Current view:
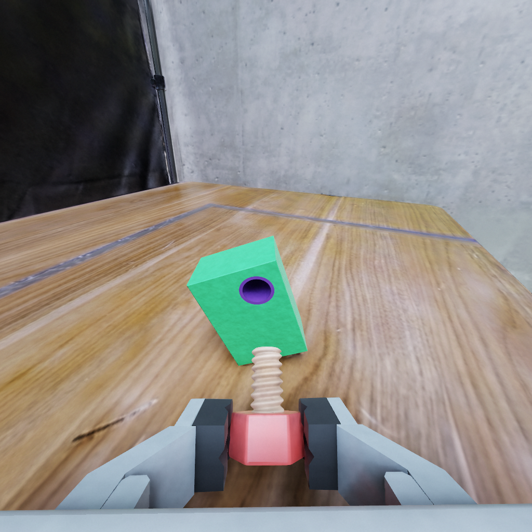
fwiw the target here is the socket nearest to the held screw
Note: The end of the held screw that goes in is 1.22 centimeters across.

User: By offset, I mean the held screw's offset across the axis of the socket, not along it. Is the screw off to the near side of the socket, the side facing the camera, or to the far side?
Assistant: far
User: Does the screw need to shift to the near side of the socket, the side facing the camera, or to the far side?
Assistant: near
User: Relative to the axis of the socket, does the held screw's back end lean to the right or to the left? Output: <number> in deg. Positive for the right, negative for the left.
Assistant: 0
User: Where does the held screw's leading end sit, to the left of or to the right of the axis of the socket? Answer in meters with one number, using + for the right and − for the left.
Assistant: 0.0050
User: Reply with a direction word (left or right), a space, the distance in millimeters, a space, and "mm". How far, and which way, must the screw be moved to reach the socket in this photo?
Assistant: left 5.0 mm
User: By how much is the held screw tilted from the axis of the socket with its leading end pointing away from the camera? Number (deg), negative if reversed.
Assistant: -27
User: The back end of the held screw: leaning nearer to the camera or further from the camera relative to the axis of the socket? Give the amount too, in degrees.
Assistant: 27° further
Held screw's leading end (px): (266, 348)
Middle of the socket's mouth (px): (256, 291)
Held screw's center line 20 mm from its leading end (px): (267, 407)
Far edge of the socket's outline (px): (256, 302)
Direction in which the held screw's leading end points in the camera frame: [0.00, -0.85, 0.53]
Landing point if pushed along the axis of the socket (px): (266, 302)
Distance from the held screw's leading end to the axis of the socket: 0.0093 m
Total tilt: 27°
